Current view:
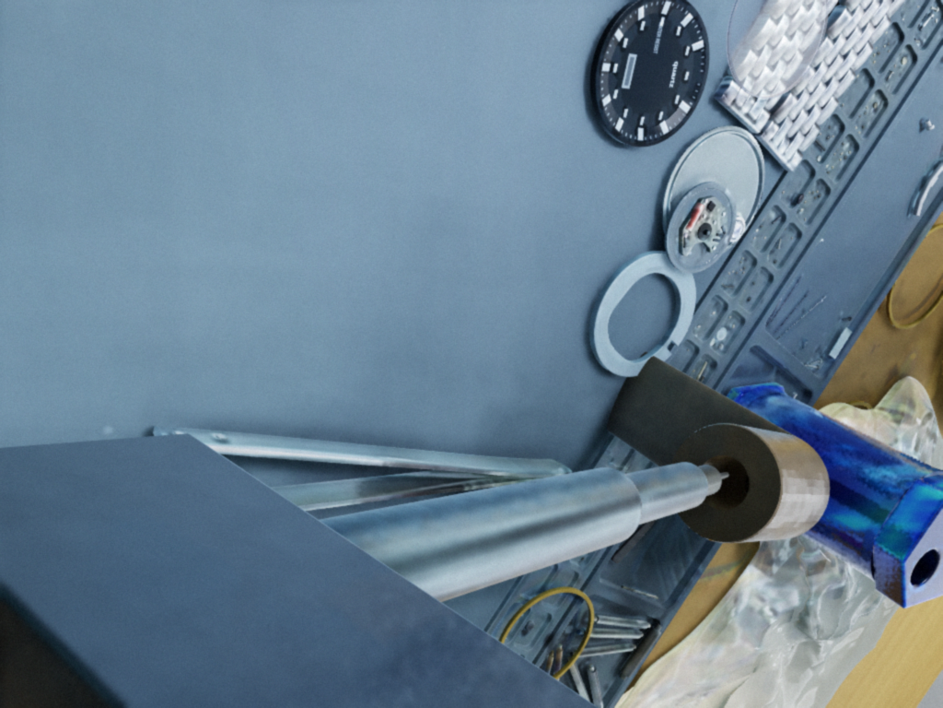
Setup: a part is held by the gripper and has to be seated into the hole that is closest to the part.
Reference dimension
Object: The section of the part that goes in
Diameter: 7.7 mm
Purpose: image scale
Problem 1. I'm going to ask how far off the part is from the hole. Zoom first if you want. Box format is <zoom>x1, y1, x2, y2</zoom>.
<zoom>630, 380, 810, 560</zoom>
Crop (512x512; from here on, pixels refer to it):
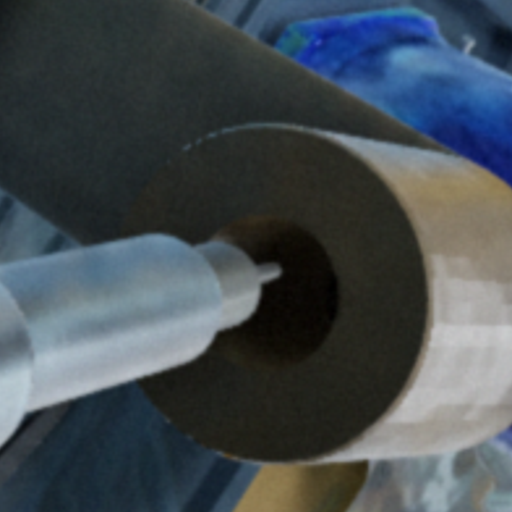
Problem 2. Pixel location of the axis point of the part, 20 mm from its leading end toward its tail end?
[149, 302]
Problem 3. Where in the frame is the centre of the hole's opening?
[263, 292]
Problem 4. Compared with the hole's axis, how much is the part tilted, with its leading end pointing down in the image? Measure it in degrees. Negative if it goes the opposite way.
-7
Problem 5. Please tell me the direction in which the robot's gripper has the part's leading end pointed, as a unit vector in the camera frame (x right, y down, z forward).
[0.59, 0.01, 0.81]
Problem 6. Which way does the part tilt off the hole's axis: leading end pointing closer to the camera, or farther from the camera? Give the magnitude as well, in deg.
2° farther
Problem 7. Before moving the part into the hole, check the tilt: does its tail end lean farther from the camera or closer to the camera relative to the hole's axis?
closer
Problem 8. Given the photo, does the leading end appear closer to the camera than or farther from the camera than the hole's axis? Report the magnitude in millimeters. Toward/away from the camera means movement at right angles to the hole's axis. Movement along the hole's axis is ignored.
3.7 mm closer
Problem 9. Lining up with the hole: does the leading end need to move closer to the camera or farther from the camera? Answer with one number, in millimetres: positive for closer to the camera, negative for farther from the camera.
-3.7
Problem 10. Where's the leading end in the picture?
[274, 270]
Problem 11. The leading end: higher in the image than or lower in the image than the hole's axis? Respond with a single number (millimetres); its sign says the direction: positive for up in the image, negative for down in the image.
+1.5
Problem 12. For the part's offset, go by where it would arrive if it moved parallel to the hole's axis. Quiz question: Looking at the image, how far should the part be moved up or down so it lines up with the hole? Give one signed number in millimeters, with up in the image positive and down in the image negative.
-1.5 mm
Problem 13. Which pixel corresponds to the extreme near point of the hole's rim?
[338, 297]
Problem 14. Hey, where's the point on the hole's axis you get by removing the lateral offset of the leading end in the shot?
[219, 290]
